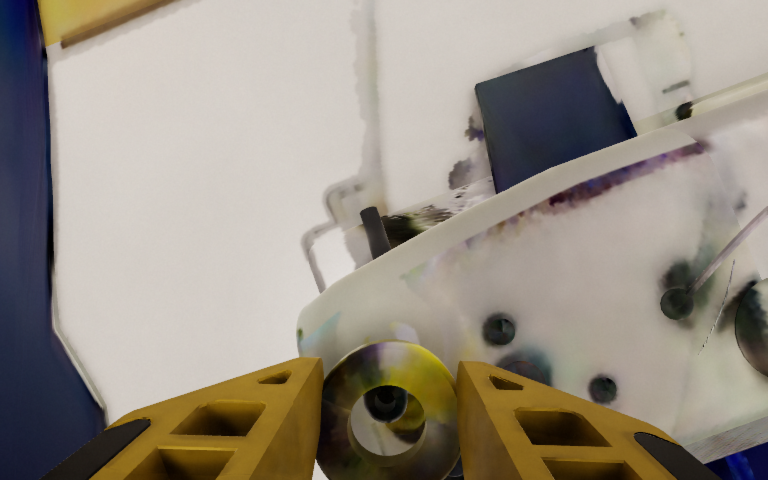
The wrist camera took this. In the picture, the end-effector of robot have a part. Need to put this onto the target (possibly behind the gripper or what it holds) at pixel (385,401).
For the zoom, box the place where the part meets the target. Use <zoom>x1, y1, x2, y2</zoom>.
<zoom>270, 270, 480, 480</zoom>
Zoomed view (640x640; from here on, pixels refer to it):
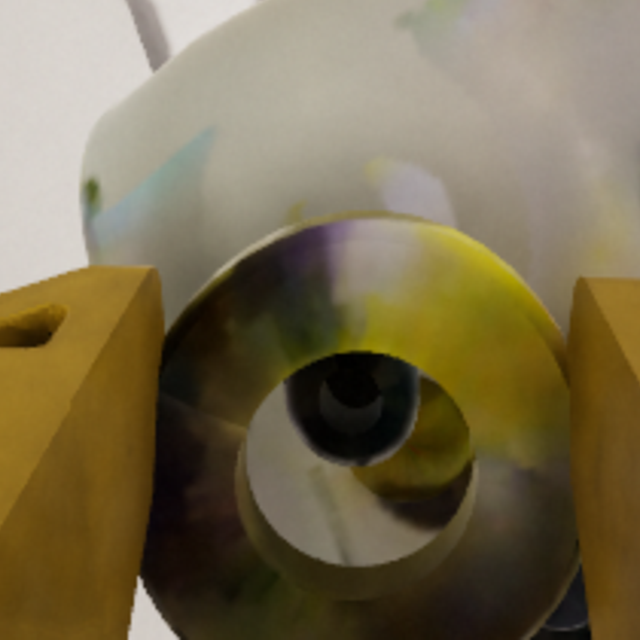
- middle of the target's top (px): [352, 400]
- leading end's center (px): [354, 444]
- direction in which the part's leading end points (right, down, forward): [0.03, 0.04, 1.00]
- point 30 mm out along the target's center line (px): [332, 593]
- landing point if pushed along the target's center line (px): [356, 420]
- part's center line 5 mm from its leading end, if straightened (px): [352, 471]

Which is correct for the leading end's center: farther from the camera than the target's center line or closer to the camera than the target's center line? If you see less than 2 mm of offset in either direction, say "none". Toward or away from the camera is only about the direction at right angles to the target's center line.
none

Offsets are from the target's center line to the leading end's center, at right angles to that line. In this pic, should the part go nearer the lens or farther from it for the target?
Nearer

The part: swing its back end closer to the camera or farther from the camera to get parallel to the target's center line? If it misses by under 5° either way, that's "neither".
neither

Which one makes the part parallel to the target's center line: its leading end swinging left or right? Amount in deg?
1° right
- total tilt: 1°
